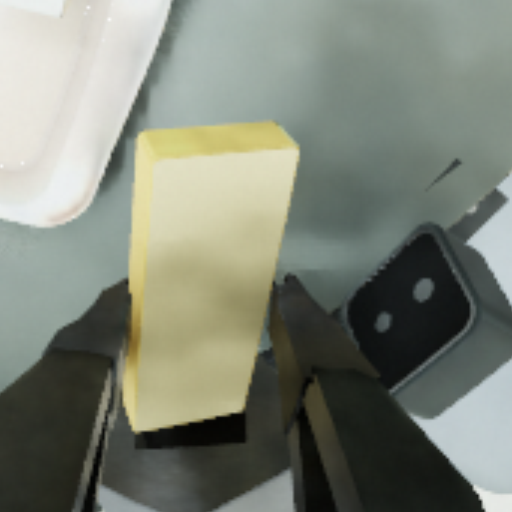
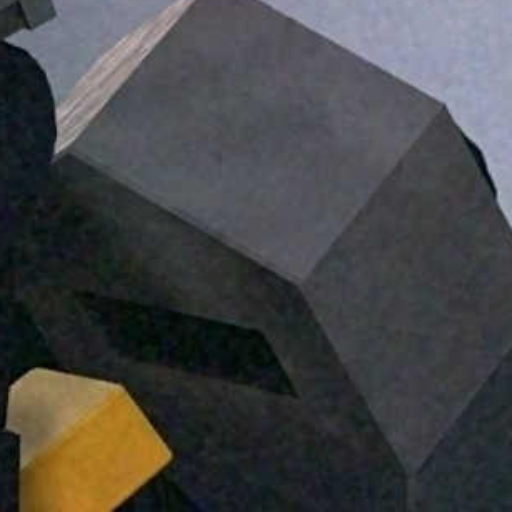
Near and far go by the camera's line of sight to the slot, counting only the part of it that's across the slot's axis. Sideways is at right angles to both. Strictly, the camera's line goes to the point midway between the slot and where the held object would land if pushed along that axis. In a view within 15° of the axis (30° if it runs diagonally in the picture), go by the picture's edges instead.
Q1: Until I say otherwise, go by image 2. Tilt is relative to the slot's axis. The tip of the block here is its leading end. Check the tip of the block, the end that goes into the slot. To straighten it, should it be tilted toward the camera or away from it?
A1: Away from it
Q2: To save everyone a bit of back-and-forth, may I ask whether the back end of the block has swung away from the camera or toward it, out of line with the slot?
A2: Away
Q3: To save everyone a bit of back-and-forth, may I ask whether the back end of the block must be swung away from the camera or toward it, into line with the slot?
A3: Toward
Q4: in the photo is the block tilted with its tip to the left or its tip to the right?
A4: right
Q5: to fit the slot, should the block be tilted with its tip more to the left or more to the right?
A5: left
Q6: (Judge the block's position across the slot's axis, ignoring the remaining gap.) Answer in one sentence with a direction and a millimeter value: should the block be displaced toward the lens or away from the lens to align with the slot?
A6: It should be displaced 1 mm away from the lens.
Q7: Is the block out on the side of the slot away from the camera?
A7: No
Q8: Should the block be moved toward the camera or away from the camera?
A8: away from the camera
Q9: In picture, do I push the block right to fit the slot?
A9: Yes
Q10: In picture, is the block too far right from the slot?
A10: No
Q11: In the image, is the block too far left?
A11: Yes
